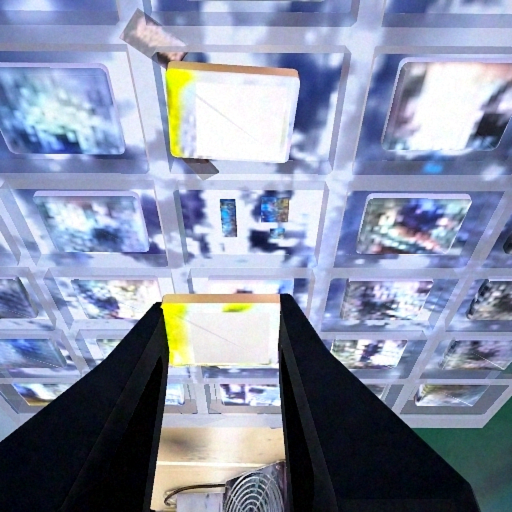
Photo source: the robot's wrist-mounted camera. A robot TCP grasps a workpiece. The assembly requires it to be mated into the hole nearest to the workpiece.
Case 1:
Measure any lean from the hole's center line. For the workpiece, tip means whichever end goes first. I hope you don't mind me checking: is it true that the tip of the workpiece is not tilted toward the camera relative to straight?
Yes
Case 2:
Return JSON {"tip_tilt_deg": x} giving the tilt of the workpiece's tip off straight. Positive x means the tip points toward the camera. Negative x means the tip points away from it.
{"tip_tilt_deg": -9}
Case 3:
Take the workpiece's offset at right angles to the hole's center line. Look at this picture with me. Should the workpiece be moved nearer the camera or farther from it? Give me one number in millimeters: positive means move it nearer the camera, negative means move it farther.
+3.9 mm
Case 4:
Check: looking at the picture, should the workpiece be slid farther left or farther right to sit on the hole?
Farther right
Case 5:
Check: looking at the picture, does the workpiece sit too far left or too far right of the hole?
Too far left
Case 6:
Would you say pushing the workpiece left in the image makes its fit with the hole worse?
Yes
